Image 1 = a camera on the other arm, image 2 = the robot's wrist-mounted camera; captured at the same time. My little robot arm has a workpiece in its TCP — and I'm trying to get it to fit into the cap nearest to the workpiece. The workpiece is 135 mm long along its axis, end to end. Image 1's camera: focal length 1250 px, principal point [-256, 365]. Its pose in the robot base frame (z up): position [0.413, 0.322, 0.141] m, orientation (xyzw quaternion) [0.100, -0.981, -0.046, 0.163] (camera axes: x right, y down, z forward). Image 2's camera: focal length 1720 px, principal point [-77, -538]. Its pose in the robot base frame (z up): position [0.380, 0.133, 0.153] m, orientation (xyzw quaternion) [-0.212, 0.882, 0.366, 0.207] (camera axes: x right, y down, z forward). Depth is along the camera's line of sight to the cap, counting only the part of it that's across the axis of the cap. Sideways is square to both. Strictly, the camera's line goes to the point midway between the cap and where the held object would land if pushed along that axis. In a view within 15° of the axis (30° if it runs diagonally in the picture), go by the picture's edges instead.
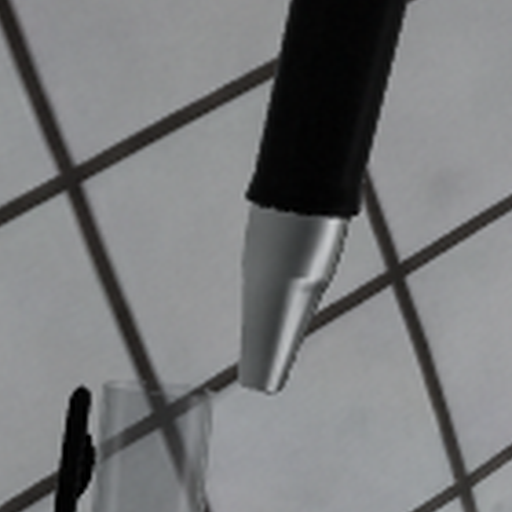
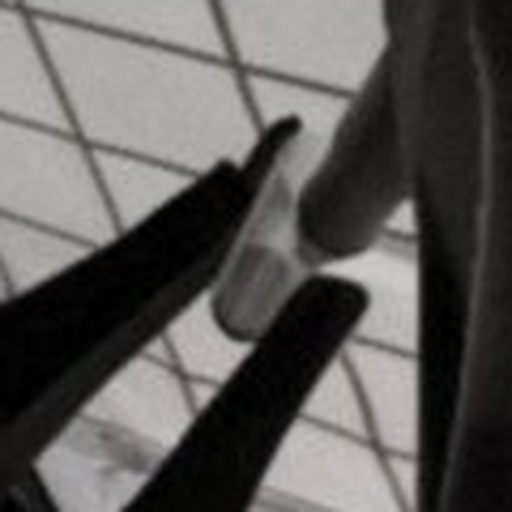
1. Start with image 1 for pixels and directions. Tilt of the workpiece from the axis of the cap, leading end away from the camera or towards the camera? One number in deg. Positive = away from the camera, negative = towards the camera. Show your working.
If it were straight, the workpiece would be seen about 84° from end-on
It's seen about 77° from end-on
Its back end leans 84 - 77 = 7° towards the camera, so its leading end points away from the camera
Final answer: 7

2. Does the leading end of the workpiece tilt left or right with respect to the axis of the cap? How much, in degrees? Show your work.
Leading end at [259, 388]
20 mm back along its center line: [314, 149]
If it were straight, that would be at [284, 147]
The difference has a component of 28.3 px right
At about 13.47 px/mm, that's 28.3 / 13.47 = 2.1 mm
Its back end leans asin(2.1 / 20) = 6° that way, so its leading end points left
Final answer: 6° left

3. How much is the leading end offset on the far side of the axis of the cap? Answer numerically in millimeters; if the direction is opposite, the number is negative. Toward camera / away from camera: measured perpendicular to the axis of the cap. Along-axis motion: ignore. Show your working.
Image 1: leading end at [259, 388], cap at [157, 387]
Image 2: leading end at [312, 251], cap at [319, 171]
Let g be the gap along the axis, d the offset away from image 1's camera, and s the offset to the right in image 1
s ≈ 8.3 mm
In image 1 it looks 0.7 mm out along the axis: 0.99 g + 0.11 d = 0.7
In image 2 it looks -7.8 mm out along the axis: 0.48 g + 0.72 d - 0.51 s = -7.8
Solving: g = 1.4 mm, d = -5.9 mm
Final answer: -5.9

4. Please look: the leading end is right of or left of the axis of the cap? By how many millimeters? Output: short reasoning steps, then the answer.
Leading end at [259, 388], cap at [157, 387]
Gap along the axis ≈ 1.4 mm
Pushed straight in, it lands at [257, 404]
Its miss has a component of 101.2 px right
Scale that way ≈ 12.21 px/mm
Offset = 101.2 / 12.21 = 8.3 mm
Final answer: 8.3 mm right

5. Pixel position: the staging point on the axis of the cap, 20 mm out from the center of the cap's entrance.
[178, 164]

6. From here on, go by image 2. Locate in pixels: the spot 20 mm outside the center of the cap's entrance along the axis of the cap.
[363, 91]

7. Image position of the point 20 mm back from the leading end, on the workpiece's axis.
[346, 202]

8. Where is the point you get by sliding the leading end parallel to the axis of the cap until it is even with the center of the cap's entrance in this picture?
[309, 256]
